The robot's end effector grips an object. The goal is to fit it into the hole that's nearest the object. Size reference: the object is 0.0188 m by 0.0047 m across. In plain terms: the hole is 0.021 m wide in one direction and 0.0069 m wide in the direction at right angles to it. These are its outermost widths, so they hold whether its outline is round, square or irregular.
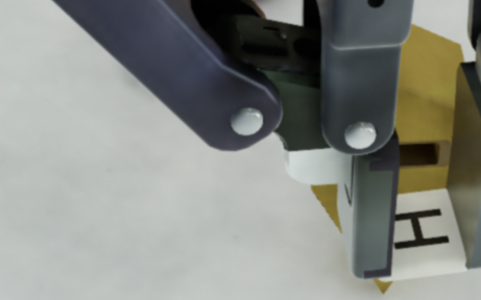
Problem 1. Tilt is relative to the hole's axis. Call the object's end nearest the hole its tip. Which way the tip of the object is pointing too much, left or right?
It points too much to the left.
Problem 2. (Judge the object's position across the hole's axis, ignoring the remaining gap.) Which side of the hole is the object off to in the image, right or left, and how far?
Right, 2 mm
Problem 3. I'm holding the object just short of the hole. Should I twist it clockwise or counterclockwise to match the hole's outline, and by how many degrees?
Clockwise, 2 degrees.
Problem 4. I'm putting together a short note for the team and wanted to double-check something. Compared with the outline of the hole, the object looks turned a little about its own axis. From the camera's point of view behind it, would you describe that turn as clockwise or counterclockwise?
Counterclockwise
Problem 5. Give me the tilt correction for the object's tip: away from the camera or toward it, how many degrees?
Away from the camera, 4°
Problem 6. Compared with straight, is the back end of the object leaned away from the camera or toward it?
Away from the camera
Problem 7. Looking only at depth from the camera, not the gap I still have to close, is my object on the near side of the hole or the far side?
It's on the near side.
